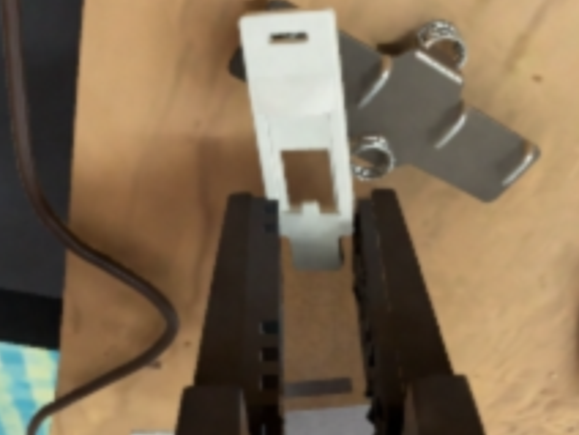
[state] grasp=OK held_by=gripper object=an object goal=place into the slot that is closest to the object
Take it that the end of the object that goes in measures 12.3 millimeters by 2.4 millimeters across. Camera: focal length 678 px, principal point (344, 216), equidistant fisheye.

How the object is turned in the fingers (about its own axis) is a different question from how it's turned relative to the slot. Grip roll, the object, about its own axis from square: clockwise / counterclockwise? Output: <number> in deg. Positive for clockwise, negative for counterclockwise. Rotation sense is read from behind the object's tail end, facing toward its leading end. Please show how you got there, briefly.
Across its leading end, its midline runs from (294, 266) to (343, 266)
Square in the fingers, that would run from (293, 269) to (344, 263)
So it's rolled about 13° clockwise
Answer: 13
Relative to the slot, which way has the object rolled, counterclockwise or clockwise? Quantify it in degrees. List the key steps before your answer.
Across its leading end, its midline runs from (294, 266) to (343, 266)
Matched to the slot, that would run from (293, 269) to (344, 263)
So it's rolled about 12° clockwise
Answer: Clockwise, 12 degrees
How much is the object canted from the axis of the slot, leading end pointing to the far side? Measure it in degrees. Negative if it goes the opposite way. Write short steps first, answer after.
If it were straight, the object would be seen about 42° from end-on
It's seen about 56° from end-on
Its tail end leans 56 - 42 = 14° to the far side, so its leading end points to the near side
Answer: -14
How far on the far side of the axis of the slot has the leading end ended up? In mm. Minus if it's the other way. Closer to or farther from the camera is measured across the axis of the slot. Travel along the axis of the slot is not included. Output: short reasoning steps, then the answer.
Leading end at (319, 266), slot at (313, 388)
Gap along the axis ≈ 19.8 mm
Pushed straight in, it lands at (328, 341)
Its miss has a component of 44.2 px to the far side
Scale that way ≈ 4.87 px/mm
Offset = 44.2 / 4.87 = 9.1 mm
Answer: 9.1
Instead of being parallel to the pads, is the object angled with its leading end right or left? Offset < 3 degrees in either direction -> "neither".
Right
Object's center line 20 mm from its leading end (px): (302, 146)
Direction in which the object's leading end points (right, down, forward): [0.09, 0.86, 0.50]
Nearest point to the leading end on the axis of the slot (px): (300, 317)
